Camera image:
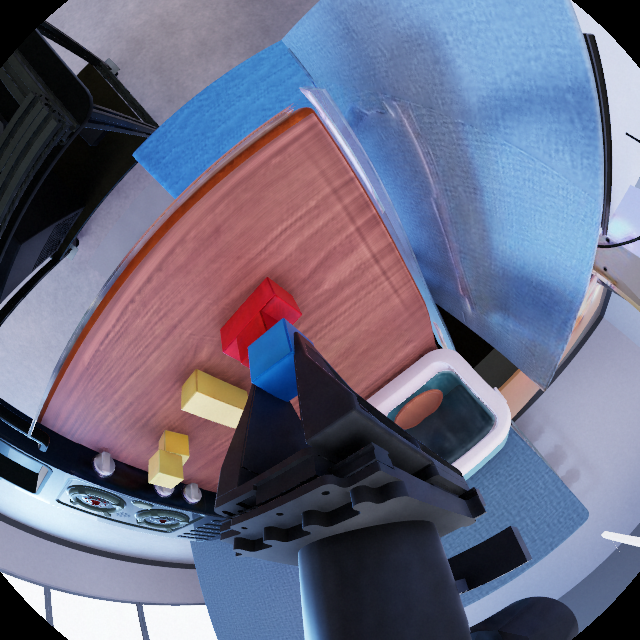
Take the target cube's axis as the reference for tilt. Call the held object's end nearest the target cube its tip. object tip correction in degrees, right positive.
-5
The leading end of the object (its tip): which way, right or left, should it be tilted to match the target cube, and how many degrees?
Left, 5°
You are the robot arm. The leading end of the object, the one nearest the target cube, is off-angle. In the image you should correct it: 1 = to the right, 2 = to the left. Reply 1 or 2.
2
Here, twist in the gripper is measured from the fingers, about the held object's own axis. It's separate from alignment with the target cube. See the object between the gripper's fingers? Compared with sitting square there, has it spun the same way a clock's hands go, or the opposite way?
It has spun the same way as a clock's hands, by 6°.
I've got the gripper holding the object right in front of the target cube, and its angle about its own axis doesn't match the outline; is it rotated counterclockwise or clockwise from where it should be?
It's rotated 5° clockwise from where it should be.
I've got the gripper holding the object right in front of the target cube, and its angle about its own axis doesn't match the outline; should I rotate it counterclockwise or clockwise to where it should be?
Rotate it 5° counterclockwise.
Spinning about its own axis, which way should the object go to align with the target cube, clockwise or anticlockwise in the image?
It should go anticlockwise.
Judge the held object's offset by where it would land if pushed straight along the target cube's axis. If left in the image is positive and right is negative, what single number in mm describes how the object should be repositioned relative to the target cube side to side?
+8.4 mm
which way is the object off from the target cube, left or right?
right
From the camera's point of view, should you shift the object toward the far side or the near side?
The far side
